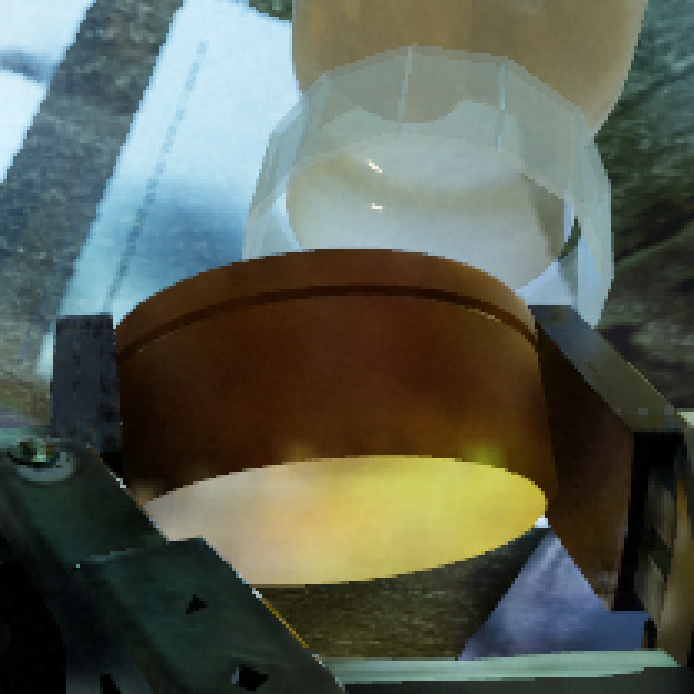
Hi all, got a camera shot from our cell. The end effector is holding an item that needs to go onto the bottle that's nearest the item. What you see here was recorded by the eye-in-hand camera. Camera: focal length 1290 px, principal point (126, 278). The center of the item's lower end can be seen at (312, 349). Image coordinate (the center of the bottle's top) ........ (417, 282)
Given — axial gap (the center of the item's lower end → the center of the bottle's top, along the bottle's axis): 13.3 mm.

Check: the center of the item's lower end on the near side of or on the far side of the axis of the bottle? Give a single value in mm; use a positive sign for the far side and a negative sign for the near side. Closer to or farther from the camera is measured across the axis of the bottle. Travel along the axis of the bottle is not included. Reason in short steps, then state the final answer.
Leading end at (312, 349), bottle at (417, 282)
Gap along the axis ≈ 13.3 mm
Pushed straight on, it lands at (326, 280)
Its miss has a component of 12.2 px to the far side
Scale that way ≈ 5.64 px/mm
Offset = 12.2 / 5.64 = 2.2 mm
Answer: 2.2

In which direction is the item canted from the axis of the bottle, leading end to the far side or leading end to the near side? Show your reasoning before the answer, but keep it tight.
If it were straight, the item would be seen about 45° from end-on
It's seen about 65° from end-on
Its back end leans 65 - 45 = 20° to the far side, so its leading end points to the near side
Answer: Near side

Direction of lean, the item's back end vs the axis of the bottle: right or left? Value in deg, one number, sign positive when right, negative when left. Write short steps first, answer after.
Leading end at (312, 349)
20 mm back along its center line: (328, 499)
If it were straight, that would be at (288, 468)
The difference has a component of 43.7 px right
At about 8.61 px/mm, that's 43.7 / 8.61 = 5.1 mm
Its back end leans asin(5.1 / 20) = 15° that way, so its leading end points left
Answer: 15

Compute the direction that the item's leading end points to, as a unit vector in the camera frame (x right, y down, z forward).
[-0.03, -0.87, 0.49]

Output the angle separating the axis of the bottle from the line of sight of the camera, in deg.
41°

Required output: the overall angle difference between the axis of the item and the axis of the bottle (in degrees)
24°
